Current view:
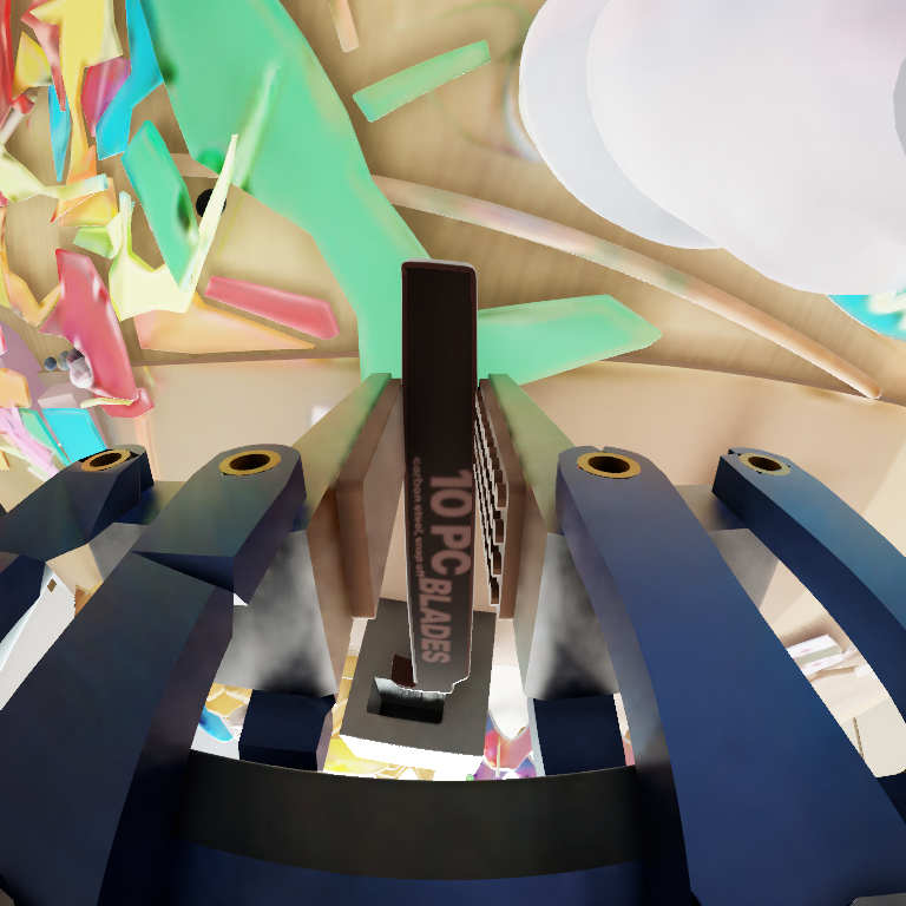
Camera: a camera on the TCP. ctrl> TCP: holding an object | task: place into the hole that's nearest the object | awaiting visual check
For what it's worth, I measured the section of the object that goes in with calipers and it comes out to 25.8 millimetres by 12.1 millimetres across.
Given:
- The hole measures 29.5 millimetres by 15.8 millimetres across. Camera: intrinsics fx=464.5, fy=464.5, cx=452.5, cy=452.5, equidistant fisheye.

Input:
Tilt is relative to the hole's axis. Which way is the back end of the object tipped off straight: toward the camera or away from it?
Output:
The back end is tipped away from the camera.
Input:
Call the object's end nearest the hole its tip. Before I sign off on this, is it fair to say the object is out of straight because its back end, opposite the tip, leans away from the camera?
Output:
Yes
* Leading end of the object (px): (431, 680)
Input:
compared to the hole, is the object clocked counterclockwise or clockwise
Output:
counterclockwise
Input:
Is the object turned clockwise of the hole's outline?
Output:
No.
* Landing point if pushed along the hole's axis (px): (431, 700)
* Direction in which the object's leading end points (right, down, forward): [-0.02, 0.89, 0.46]
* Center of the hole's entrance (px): (406, 700)
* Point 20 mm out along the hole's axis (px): (403, 684)
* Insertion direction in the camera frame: [-0.04, 0.75, 0.67]
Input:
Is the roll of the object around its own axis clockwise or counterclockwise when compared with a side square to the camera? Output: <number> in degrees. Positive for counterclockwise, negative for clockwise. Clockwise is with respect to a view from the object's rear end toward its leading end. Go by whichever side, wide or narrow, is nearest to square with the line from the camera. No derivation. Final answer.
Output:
-3
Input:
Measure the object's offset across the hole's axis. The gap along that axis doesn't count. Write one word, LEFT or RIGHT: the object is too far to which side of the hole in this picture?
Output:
RIGHT
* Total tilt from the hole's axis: 14°
